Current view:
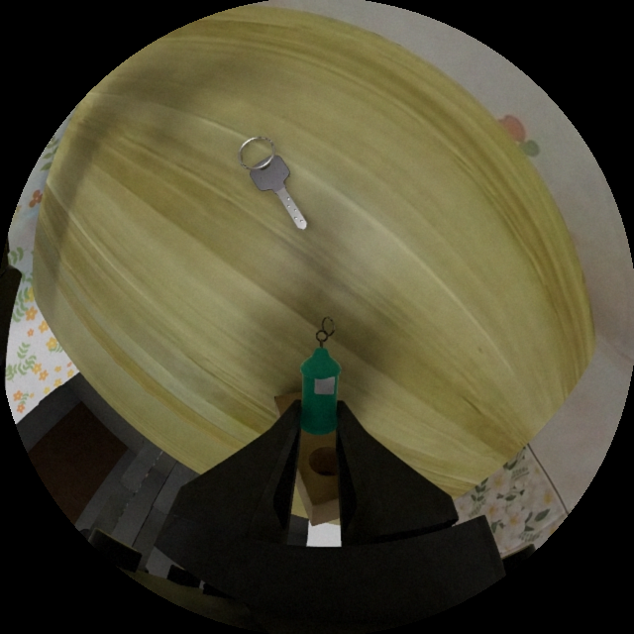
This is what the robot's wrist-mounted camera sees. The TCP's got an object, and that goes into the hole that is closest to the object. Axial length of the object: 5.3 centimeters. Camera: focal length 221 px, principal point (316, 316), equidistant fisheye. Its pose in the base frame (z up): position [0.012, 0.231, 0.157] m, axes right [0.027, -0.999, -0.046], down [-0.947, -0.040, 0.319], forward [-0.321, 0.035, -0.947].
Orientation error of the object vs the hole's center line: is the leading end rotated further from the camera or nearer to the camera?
Nearer

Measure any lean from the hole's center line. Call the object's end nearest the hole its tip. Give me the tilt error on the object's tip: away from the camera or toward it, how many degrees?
Toward the camera, 8°

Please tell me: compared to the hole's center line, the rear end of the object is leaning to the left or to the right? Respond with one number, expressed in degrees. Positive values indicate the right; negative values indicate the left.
-1

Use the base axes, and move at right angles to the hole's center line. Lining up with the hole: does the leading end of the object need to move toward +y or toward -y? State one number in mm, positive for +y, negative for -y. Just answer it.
-6.6

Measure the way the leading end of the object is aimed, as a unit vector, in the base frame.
[-0.99, -0.01, 0.14]

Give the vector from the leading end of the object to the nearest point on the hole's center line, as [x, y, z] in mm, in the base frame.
[0.0, -6.6, -0.6]

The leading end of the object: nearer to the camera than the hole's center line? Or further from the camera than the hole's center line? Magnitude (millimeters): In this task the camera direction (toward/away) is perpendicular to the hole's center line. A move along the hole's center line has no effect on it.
0.8 mm nearer

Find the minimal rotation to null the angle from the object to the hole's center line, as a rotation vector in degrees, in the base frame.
[0, -8, 0]
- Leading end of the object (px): (318, 423)
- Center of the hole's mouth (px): (328, 461)
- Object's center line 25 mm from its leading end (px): (320, 379)
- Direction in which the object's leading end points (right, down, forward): [-0.03, 0.98, 0.18]
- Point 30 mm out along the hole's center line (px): (331, 429)
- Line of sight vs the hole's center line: 34 degrees
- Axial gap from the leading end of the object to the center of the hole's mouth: 34.8 mm
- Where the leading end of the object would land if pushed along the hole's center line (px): (316, 461)
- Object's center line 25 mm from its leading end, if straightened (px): (320, 383)
